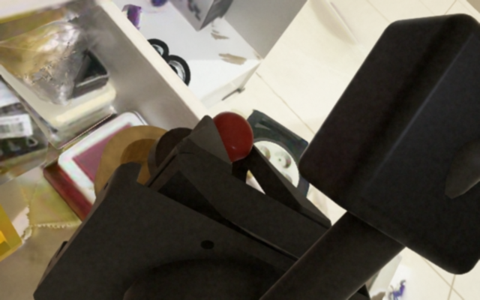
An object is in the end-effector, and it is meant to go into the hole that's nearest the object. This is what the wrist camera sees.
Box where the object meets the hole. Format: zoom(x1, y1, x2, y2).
zoom(10, 0, 280, 270)
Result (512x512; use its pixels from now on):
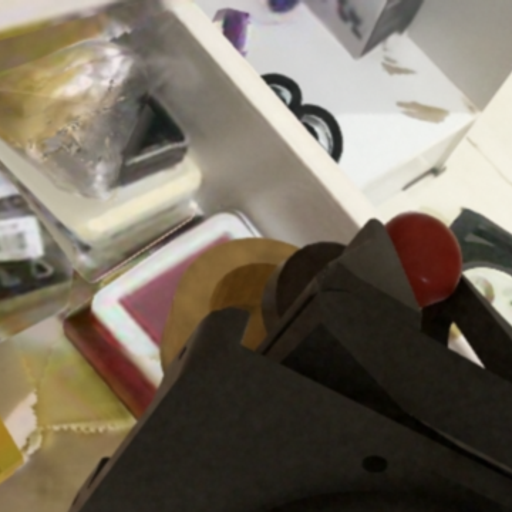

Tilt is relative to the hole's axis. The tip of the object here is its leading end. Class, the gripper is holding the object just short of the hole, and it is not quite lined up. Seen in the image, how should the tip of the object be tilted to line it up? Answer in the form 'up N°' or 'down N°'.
down 10°

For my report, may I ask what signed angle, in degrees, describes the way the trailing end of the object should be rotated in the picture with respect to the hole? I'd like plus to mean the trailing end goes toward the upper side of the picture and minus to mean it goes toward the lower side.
+10°

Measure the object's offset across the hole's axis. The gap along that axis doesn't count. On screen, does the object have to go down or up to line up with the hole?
Up

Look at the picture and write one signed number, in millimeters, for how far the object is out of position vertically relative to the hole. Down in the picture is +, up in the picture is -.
+17.7 mm

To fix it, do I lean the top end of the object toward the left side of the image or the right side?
Left side

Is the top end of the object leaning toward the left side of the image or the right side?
Right side
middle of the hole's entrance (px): (269, 313)
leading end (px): (320, 312)
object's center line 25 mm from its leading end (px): (354, 293)
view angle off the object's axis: 30 degrees
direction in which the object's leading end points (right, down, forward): [-0.58, 0.28, 0.77]
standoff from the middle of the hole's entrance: 39.5 mm
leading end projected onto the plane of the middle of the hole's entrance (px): (289, 358)
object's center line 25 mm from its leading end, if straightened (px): (344, 278)
